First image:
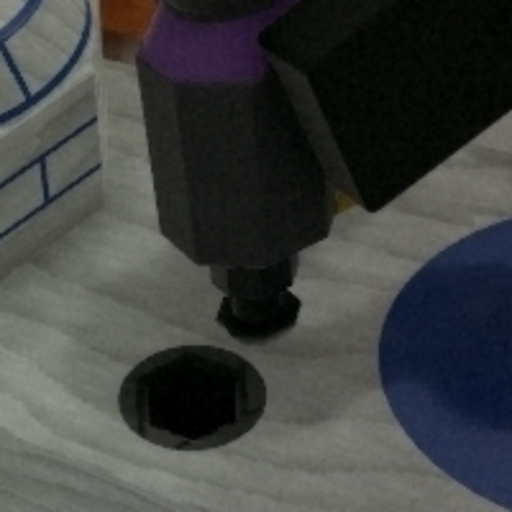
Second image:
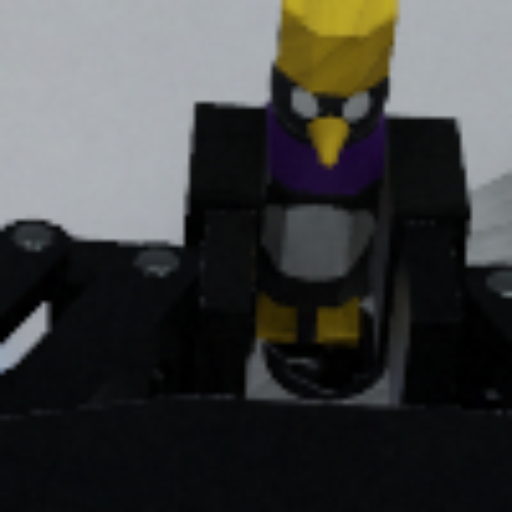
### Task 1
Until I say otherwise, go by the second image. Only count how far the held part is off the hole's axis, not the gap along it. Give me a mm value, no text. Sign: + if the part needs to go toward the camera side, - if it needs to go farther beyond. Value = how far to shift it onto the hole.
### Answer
-5.5
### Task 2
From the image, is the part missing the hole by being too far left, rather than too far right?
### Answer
Yes
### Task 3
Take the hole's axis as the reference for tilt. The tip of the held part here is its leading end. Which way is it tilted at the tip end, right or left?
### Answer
left
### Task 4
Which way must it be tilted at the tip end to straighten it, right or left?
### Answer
right
